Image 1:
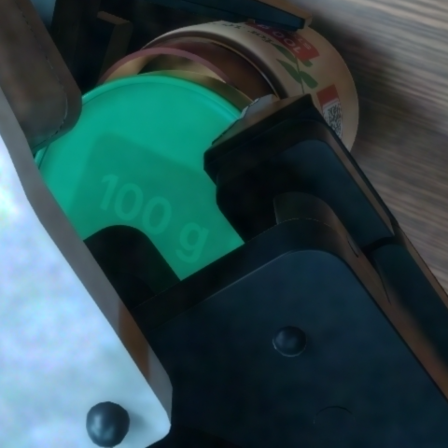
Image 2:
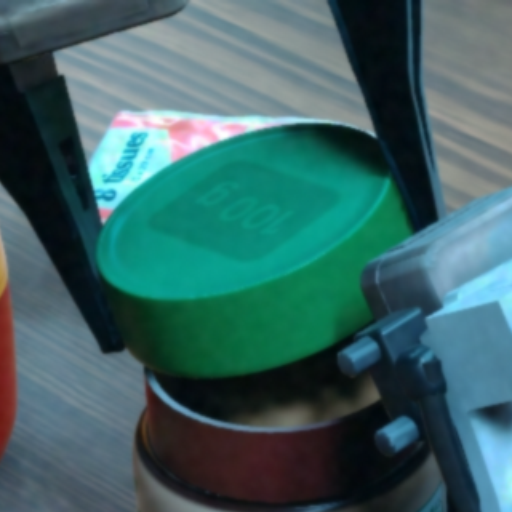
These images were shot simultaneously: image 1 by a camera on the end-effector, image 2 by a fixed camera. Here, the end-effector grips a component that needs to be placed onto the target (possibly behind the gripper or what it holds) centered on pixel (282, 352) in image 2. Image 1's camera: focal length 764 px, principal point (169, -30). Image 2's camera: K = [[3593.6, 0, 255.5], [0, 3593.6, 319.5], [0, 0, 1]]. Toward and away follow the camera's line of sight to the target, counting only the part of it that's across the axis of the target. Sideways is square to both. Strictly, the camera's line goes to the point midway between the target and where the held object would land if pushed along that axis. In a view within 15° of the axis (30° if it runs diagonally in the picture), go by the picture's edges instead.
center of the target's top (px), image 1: (166, 152)
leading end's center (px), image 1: (173, 198)
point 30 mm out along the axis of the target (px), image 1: (107, 181)
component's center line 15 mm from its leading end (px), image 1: (156, 210)
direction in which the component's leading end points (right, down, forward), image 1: [0.27, 0.10, 0.96]
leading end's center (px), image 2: (271, 284)
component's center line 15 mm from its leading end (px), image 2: (249, 226)
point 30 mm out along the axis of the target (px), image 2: (274, 230)
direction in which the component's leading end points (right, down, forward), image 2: [0.31, 0.81, 0.50]
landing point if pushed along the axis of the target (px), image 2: (273, 324)
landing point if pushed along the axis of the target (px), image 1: (190, 188)

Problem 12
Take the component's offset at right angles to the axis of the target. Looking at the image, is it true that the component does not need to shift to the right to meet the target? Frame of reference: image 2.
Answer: No

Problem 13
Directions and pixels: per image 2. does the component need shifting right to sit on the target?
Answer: yes

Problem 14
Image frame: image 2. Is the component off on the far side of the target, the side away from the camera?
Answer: Yes

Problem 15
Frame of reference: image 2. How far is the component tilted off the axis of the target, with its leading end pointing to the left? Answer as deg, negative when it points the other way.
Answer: -15

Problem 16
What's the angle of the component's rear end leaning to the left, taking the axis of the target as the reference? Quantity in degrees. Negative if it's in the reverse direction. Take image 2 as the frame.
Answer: +15

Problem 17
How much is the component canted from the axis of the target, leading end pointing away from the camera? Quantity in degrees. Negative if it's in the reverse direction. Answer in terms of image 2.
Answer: -1

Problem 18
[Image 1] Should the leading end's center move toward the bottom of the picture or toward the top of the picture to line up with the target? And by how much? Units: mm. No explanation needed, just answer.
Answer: up, 11.5 mm

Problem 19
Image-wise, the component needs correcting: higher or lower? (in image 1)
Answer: Higher
